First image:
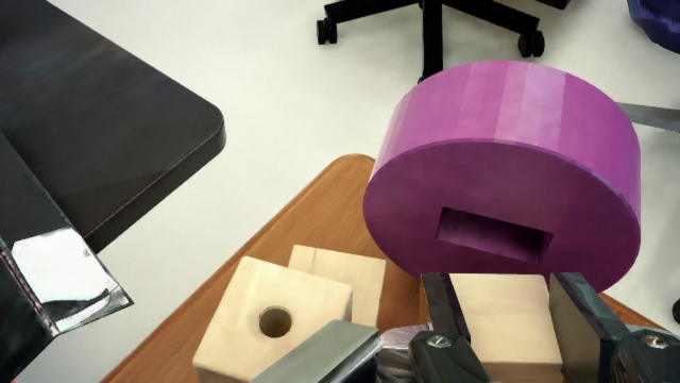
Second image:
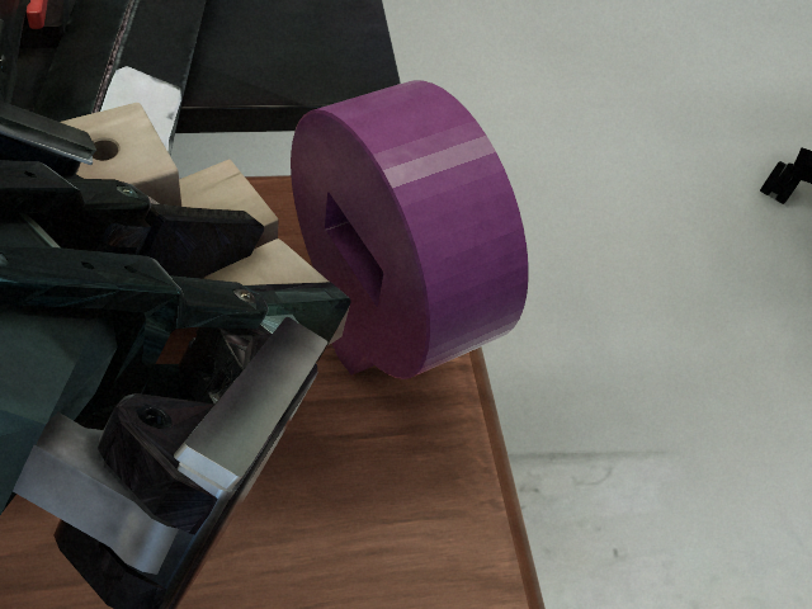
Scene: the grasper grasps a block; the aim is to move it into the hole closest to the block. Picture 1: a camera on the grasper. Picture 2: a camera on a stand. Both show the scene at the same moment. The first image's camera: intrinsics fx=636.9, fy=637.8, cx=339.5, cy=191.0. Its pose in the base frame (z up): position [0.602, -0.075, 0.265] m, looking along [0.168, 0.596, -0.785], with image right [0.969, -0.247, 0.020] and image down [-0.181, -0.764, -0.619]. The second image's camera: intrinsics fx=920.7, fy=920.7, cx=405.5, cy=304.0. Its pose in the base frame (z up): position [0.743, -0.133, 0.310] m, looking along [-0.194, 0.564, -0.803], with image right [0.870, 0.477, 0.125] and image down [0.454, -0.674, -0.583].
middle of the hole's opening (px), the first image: [492, 236]
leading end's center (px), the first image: [486, 289]
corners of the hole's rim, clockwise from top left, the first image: [442, 206], [555, 233], [539, 264], [434, 238]
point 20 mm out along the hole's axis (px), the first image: [481, 294]
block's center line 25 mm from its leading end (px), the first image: [500, 365]
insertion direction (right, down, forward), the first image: [0.28, -0.75, 0.60]
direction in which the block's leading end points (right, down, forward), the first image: [0.03, -0.66, 0.75]
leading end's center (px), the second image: [311, 286]
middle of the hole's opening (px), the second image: [352, 249]
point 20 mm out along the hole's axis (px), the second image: [287, 273]
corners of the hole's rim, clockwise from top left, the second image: [327, 190], [383, 272], [377, 308], [324, 228]
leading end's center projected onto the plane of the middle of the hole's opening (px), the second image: [353, 270]
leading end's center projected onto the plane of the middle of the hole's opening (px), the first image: [492, 251]

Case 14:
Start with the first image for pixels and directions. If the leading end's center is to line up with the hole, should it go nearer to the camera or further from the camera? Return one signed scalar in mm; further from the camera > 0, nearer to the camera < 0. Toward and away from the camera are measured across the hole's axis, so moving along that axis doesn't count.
-7.7

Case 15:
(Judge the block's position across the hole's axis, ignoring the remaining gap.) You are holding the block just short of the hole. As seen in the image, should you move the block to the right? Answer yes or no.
No

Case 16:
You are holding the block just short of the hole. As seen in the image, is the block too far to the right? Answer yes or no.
Yes

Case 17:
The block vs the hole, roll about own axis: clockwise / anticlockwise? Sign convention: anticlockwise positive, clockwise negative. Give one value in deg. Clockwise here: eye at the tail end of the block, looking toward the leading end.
+3.9

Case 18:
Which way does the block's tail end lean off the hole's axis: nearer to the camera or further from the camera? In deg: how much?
nearer, 9.1°

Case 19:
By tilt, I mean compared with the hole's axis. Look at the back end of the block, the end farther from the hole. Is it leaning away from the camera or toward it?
Toward it
